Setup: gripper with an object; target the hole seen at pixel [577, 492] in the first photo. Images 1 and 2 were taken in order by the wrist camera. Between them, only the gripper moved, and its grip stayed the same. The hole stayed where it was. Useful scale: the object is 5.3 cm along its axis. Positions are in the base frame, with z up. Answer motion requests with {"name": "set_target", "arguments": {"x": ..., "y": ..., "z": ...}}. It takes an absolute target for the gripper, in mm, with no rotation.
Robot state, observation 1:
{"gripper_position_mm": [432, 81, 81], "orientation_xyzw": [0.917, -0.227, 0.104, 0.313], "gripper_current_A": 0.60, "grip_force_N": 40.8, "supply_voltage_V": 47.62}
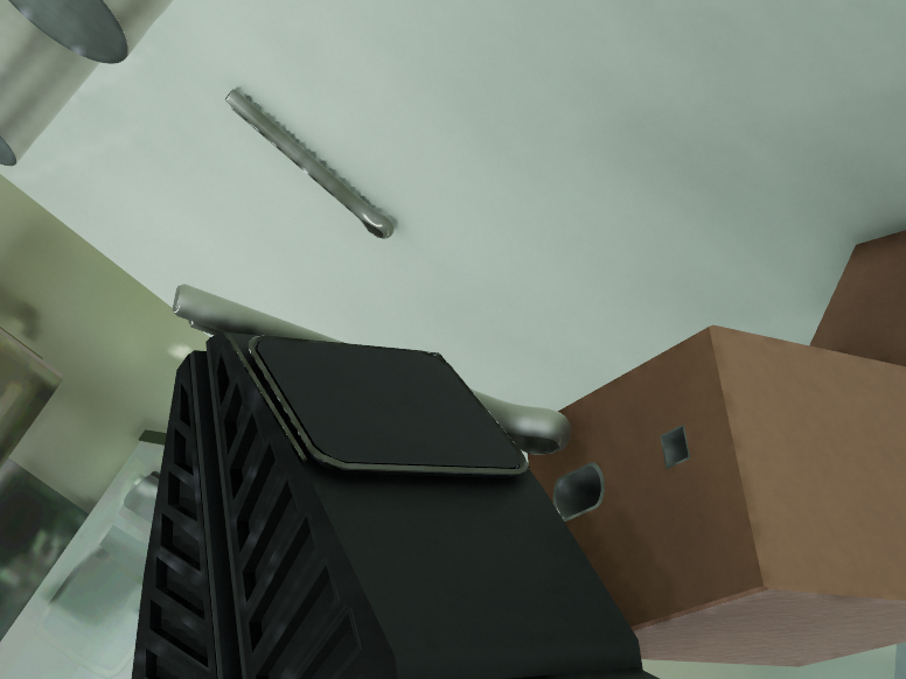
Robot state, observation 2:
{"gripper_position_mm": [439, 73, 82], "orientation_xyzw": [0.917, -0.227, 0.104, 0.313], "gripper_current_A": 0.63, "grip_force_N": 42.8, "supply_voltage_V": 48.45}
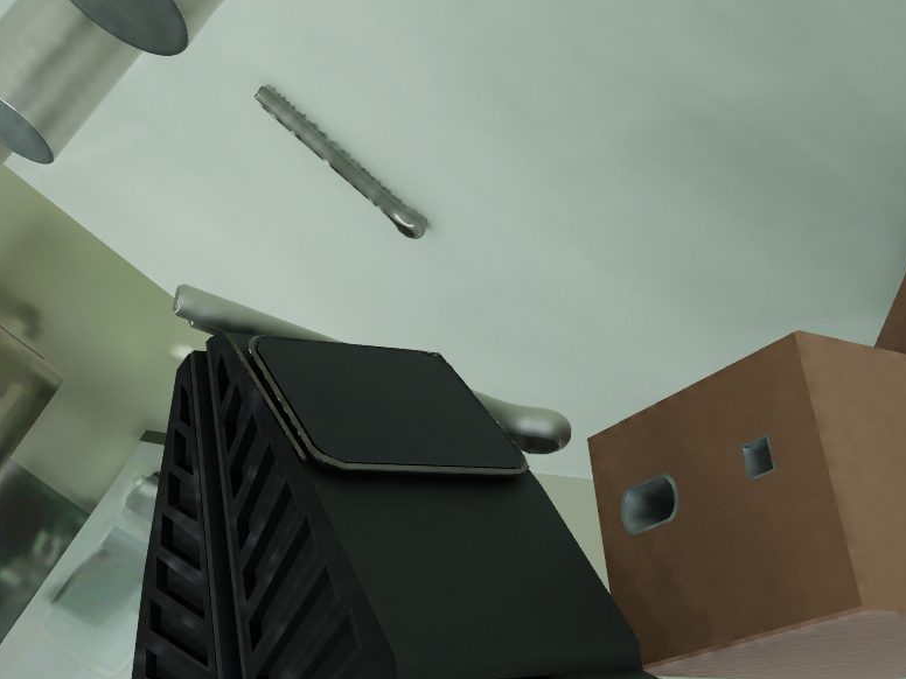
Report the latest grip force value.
42.8 N
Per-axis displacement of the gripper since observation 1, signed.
[7, -8, 1]
